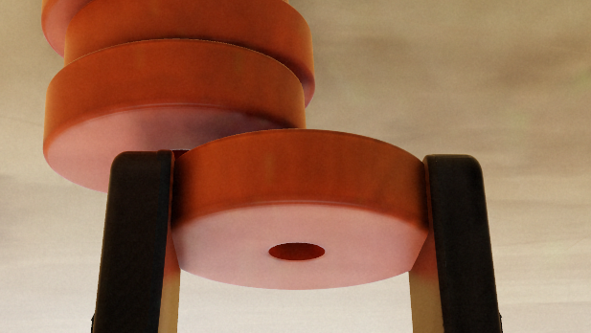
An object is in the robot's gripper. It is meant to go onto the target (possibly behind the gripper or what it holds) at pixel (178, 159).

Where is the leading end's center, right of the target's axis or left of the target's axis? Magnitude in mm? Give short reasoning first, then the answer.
Leading end at (299, 182), target at (178, 159)
Gap along the axis ≈ 6.0 mm
Pushed straight on, it lands at (296, 142)
Its miss has a component of 118.7 px right
Scale that way ≈ 7.11 px/mm
Offset = 118.7 / 7.11 = 16.7 mm
Final answer: right, 16.7 mm
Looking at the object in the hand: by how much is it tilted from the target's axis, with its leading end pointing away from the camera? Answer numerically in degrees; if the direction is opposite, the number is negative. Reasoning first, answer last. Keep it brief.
Leading end at (299, 182)
10 mm back along its center line: (298, 251)
If it were straight, that would be at (303, 252)
The difference has a component of 0.9 px toward the camera
At about 2.11 px/mm, that's 0.9 / 2.11 = 0.4 mm
Its rear end leans asin(0.4 / 10) = 2° that way, so its leading end points away from the camera
Final answer: 2
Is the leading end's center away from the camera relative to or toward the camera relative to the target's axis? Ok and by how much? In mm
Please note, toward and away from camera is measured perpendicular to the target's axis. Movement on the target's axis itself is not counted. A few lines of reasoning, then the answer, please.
Leading end at (299, 182), target at (178, 159)
Gap along the axis ≈ 6.0 mm
Pushed straight on, it lands at (296, 142)
Its miss has a component of 12.2 px toward the camera
Scale that way ≈ 2.65 px/mm
Offset = 12.2 / 2.65 = 4.6 mm
Final answer: toward, 4.6 mm
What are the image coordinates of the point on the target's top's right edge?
(308, 153)
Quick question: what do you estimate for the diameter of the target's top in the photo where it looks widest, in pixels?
267 px
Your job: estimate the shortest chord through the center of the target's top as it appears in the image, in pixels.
97 px
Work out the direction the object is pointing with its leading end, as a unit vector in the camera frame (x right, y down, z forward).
[-0.02, -0.89, 0.46]
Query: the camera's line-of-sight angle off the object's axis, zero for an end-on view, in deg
67°
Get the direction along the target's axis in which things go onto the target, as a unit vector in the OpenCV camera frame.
[-0.09, -0.91, 0.41]
